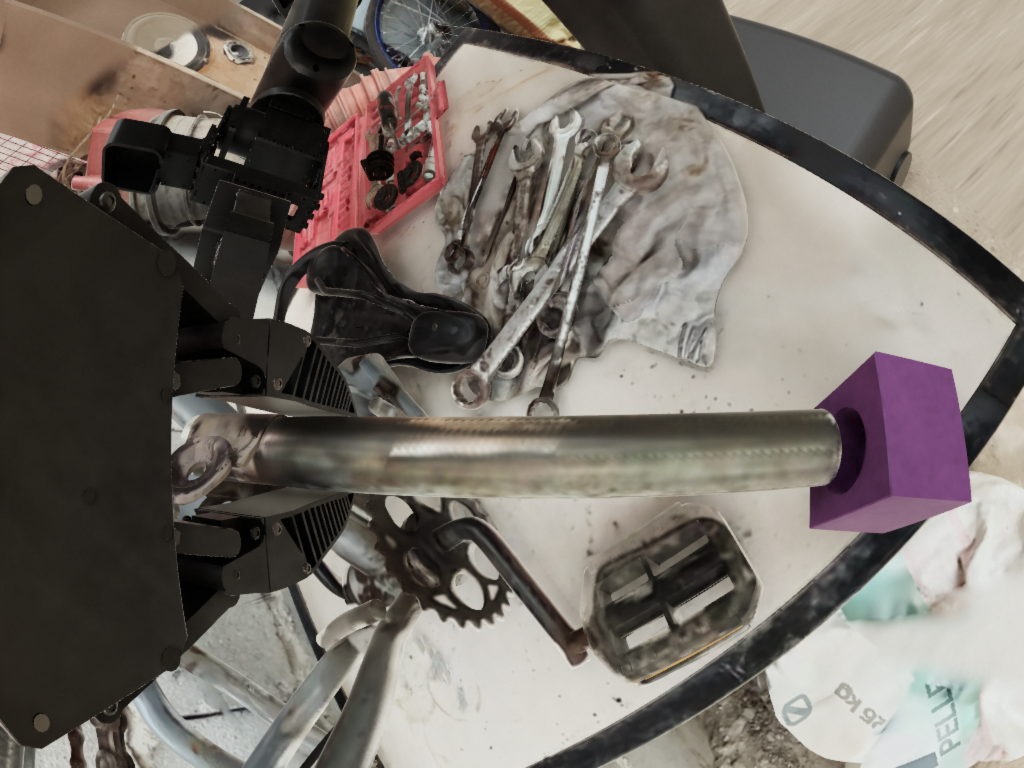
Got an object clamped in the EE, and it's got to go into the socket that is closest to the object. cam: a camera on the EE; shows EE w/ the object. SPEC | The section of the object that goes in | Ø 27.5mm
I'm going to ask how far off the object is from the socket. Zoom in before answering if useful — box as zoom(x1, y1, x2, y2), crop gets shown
zoom(540, 220, 910, 590)
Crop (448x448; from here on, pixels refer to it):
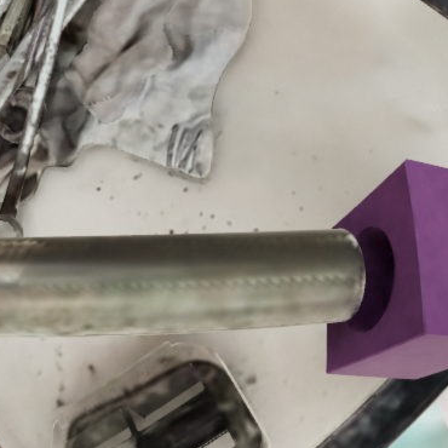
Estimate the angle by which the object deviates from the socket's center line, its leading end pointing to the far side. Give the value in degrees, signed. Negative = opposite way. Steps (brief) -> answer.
If it were straight, the object would be seen about 61° from end-on
It's seen about 59° from end-on
Its back end leans 61 - 59 = 2° to the near side, so its leading end points to the far side
Answer: 2
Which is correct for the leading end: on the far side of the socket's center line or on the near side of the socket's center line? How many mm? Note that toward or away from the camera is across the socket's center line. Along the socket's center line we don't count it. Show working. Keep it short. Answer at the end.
Leading end at x=342, y=275, socket at x=365, y=279
Gap along the axis ≈ 7.8 mm
Pushed straight in, it lands at x=363, y=277
Its miss has a component of 2.7 px to the far side
Scale that way ≈ 1.62 px/mm
Offset = 2.7 / 1.62 = 1.7 mm
Answer: far side, 1.7 mm
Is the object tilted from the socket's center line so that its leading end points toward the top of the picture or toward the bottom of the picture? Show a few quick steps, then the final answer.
Leading end at x=342, y=275
50 mm back along its center line: x=188, y=283
If it were straight, that would be at x=189, y=253
The difference has a component of 29.3 px toward the bottom of the picture
At about 3.61 px/mm, that's 29.3 / 3.61 = 8.1 mm
Its back end leans asin(8.1 / 50) = 9° that way, so its leading end points toward the top of the picture
Answer: up
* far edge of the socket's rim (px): x=341, y=276
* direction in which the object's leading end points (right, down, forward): [0.99, -0.02, -0.12]
